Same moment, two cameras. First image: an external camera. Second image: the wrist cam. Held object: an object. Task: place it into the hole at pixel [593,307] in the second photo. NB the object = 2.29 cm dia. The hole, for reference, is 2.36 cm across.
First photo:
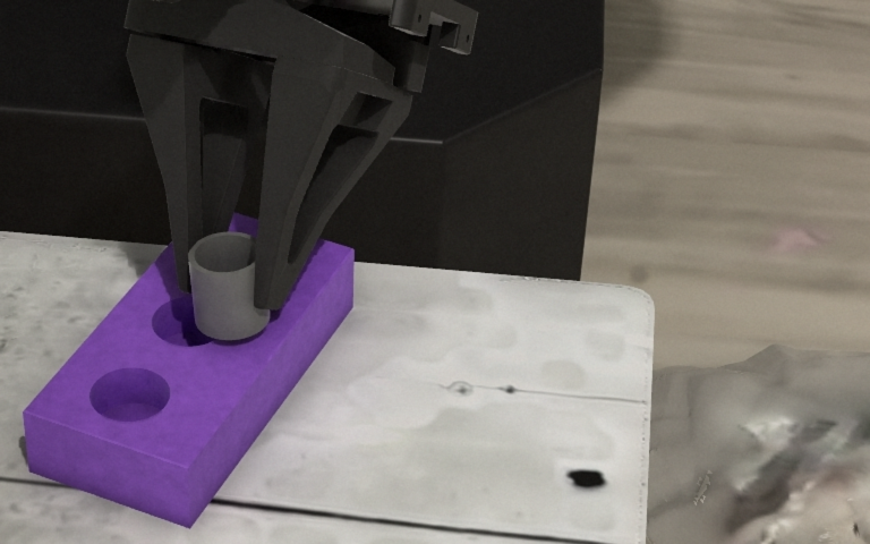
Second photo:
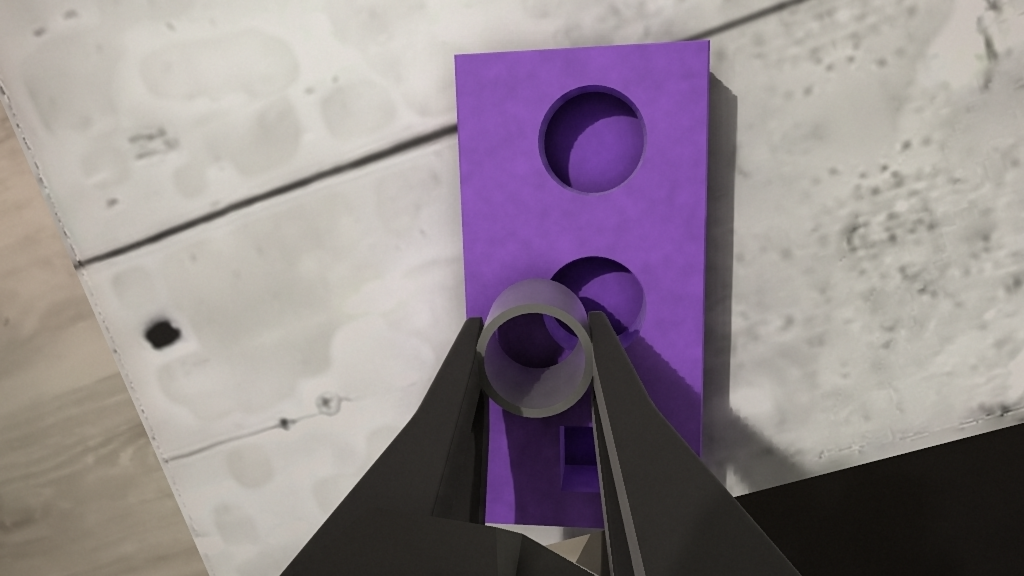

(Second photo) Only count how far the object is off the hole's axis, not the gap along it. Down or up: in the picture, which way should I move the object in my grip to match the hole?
up
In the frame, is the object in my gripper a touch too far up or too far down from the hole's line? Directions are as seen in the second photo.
down
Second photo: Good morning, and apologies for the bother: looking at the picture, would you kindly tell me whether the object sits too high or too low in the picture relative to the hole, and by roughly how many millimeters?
Too low, by 4 mm
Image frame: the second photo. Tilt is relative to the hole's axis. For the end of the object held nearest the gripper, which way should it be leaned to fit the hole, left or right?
left
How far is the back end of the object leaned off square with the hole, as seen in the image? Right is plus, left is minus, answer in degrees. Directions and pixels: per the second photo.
5°
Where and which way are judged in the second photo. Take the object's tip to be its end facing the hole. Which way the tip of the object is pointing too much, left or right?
It points too much to the left.
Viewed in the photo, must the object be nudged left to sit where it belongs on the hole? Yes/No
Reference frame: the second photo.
No
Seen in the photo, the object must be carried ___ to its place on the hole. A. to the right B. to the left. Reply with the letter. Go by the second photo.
A
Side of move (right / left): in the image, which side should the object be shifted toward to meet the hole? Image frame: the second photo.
Right
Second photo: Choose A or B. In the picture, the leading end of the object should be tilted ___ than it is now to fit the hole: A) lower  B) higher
A
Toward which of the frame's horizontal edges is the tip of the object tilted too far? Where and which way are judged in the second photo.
Toward the top edge
